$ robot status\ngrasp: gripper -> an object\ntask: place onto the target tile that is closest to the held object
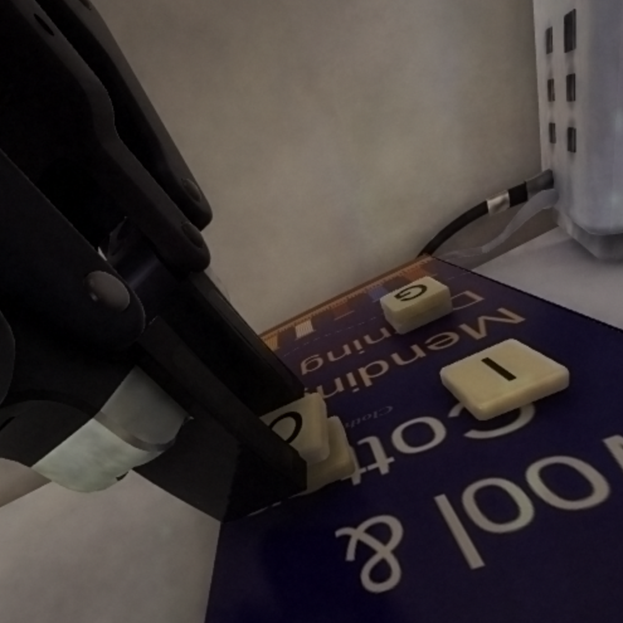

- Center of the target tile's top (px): [307, 448]
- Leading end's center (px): [292, 441]
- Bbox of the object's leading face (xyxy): [254, 401, 330, 486]
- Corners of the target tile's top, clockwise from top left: [273, 439], [337, 412], [351, 460], [273, 490]
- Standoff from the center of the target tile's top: 5 mm
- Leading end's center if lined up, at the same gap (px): [298, 433]
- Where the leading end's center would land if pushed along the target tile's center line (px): [301, 456]
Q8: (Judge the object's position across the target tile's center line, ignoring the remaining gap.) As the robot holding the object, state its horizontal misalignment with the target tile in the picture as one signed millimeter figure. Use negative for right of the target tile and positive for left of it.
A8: +2 mm
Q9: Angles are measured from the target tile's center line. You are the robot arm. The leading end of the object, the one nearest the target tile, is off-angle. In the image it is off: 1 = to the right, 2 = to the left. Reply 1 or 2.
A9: 1
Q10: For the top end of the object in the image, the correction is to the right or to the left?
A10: right
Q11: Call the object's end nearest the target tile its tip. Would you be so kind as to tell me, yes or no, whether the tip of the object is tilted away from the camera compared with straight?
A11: Yes
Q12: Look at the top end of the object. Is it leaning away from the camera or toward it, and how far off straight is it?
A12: Toward the camera, 2 degrees
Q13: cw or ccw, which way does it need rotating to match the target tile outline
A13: ccw
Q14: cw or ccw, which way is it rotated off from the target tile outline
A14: cw
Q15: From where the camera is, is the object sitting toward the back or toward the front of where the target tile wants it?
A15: front
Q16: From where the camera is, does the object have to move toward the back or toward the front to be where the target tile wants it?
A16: back
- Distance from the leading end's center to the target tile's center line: 3 mm
